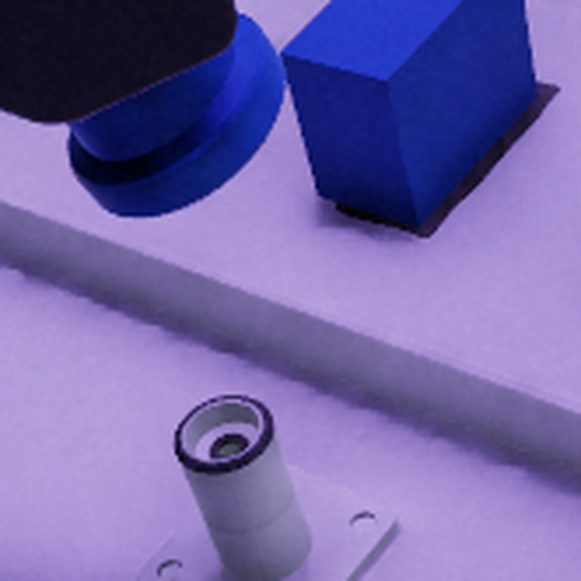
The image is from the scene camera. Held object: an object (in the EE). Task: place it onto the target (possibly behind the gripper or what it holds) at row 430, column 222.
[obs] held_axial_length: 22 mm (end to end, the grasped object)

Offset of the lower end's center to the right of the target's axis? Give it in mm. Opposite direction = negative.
+4.8
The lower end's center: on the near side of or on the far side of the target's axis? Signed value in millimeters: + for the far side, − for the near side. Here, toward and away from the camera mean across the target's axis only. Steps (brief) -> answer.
Lower end at (189, 132), target at (222, 430)
Gap along the axis ≈ 31.2 mm
Pushed straight on, it lands at (296, 459)
Its miss has a component of 51.7 px to the near side
Scale that way ≈ 8.92 px/mm
Offset = 51.7 / 8.92 = 5.8 mm
=> -5.8
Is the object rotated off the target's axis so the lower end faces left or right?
Right
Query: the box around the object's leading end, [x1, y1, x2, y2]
[94, 43, 290, 223]
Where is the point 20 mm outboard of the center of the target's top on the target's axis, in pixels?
(150, 239)
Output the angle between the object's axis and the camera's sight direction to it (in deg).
58
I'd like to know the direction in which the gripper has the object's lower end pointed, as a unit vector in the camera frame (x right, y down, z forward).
[0.49, 0.48, 0.73]
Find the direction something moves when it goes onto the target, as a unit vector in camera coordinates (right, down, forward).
[0.22, 0.59, 0.77]
